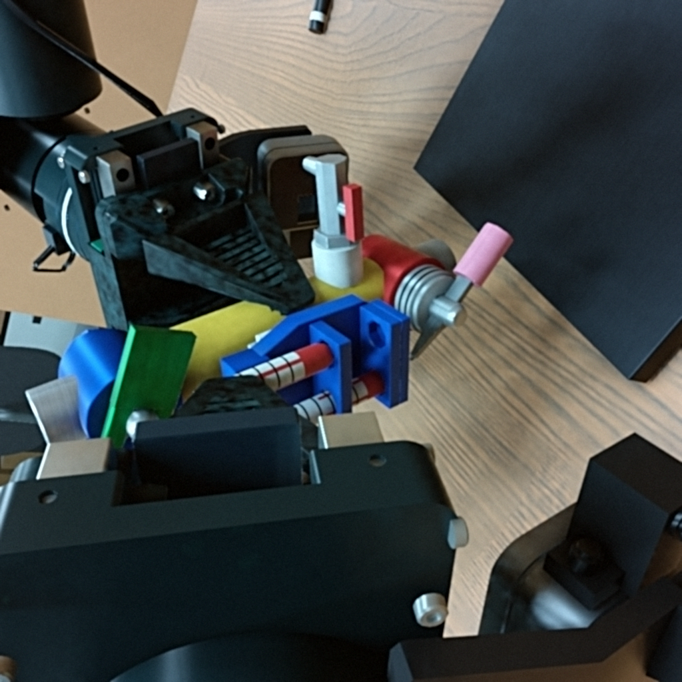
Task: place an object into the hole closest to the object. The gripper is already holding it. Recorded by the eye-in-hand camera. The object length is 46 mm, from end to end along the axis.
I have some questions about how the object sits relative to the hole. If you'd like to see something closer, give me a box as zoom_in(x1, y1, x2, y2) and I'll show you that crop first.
zoom_in(210, 300, 350, 440)
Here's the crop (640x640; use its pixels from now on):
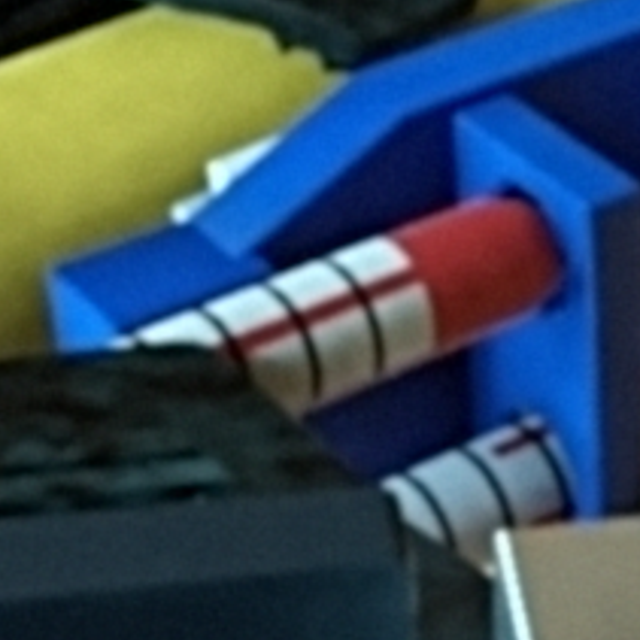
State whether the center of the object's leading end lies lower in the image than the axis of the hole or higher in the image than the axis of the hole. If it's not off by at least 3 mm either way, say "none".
none
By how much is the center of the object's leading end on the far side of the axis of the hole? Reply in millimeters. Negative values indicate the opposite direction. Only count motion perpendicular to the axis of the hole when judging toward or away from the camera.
-3.0
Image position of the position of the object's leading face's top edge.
(514, 194)
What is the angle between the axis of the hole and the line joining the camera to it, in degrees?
63.8°
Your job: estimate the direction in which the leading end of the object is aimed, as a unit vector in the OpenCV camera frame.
[0.79, -0.32, 0.52]
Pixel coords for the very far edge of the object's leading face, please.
(510, 255)
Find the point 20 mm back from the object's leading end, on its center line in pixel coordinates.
(298, 341)
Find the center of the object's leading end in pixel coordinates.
(535, 245)
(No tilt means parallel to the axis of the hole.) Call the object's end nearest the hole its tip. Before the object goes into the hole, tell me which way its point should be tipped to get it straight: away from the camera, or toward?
Toward
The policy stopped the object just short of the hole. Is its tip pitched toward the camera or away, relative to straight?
Its tip is pitched away from the camera.
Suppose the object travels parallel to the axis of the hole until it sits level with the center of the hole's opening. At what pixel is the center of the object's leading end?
(544, 241)
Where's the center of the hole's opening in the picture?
(527, 251)
